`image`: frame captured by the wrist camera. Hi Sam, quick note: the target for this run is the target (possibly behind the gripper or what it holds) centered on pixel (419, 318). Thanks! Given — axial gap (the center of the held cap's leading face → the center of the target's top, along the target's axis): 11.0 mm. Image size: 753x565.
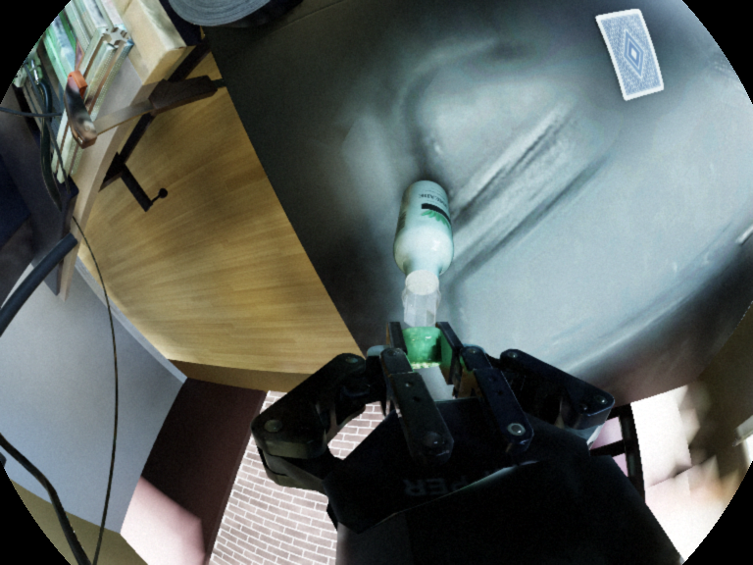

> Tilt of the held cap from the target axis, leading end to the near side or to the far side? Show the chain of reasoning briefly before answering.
Leading end at (418, 332)
10 mm back along its center line: (419, 348)
If it were straight, that would be at (417, 346)
The difference has a component of 4.1 px to the far side
At about 1.02 px/mm, that's 4.1 / 1.02 = 4.0 mm
Its rear end leans asin(4.0 / 10) = 24° that way, so its leading end points to the near side
Final answer: Near side
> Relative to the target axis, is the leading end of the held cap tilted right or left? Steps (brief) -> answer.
Leading end at (418, 332)
10 mm back along its center line: (419, 348)
If it were straight, that would be at (417, 346)
The difference has a component of 2.4 px right
At about 1.78 px/mm, that's 2.4 / 1.78 = 1.3 mm
Its rear end leans asin(1.3 / 10) = 7° that way, so its leading end points left
Final answer: Left
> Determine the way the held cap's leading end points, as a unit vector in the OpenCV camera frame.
[-0.02, -0.91, 0.41]
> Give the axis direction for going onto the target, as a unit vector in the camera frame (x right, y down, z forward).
[0.15, -0.67, 0.73]
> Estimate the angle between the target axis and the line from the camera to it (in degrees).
49
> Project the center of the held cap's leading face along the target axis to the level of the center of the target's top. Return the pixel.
(419, 317)
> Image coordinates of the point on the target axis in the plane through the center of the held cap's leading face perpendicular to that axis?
(419, 332)
